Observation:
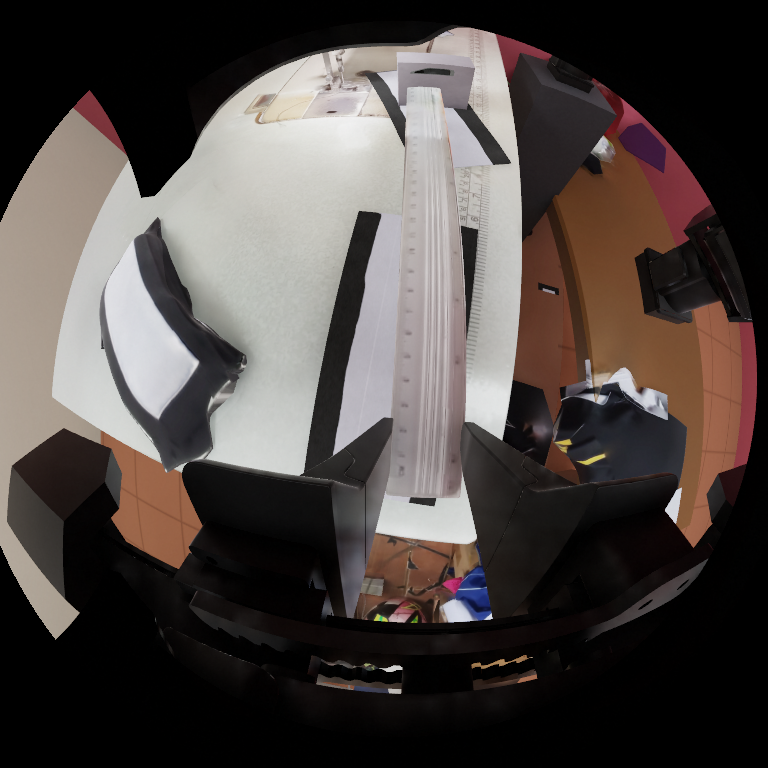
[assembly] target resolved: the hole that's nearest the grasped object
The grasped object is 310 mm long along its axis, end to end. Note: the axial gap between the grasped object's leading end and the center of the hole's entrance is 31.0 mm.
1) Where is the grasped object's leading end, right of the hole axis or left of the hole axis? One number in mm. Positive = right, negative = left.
-11.2
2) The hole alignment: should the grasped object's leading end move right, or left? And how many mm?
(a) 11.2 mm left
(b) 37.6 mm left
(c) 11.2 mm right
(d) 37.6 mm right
c
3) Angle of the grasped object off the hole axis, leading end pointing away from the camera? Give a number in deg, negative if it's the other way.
6.7
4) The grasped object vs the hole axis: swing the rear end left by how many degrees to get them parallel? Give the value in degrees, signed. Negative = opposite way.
-1.3
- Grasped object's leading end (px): (423, 87)
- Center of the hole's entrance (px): (432, 71)
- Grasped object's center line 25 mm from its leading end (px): (424, 97)
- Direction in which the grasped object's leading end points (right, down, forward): [0.06, -0.99, 0.15]
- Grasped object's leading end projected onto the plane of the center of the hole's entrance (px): (421, 74)
